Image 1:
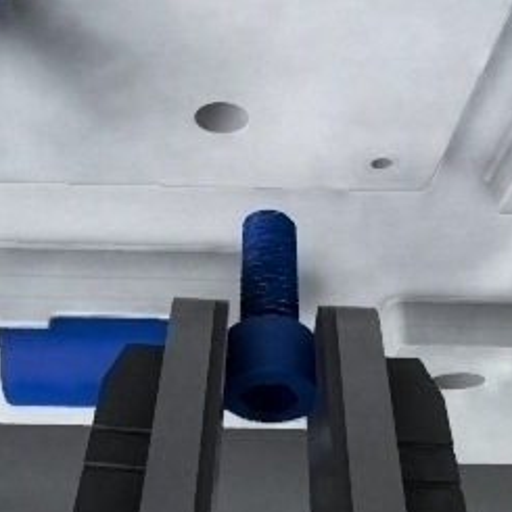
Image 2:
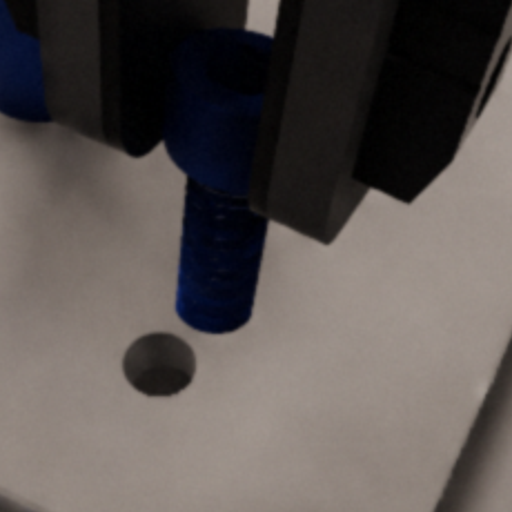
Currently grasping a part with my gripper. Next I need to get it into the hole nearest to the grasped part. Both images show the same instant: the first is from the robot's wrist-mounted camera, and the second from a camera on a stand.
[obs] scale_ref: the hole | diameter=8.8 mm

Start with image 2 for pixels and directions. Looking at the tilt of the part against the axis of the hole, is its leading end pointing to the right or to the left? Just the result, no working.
left

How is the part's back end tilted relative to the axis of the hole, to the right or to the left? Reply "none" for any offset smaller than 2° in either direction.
right

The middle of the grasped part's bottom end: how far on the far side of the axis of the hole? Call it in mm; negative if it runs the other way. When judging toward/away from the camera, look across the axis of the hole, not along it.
-3.8

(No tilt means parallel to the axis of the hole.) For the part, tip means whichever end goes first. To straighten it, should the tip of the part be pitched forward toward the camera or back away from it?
The tip should be pitched back away from the camera.
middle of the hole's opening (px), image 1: (222, 118)
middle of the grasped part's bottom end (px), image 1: (269, 226)
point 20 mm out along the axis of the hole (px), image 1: (219, 226)
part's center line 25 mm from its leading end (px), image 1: (269, 375)
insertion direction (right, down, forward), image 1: [0.01, -0.82, 0.57]
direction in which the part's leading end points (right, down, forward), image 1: [0.04, -0.65, 0.76]
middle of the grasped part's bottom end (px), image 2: (213, 308)
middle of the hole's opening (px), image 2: (160, 363)
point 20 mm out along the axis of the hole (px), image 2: (149, 279)
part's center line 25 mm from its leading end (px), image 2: (241, 103)
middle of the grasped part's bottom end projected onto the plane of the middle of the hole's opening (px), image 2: (214, 387)
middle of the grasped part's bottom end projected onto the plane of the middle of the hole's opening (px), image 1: (267, 118)
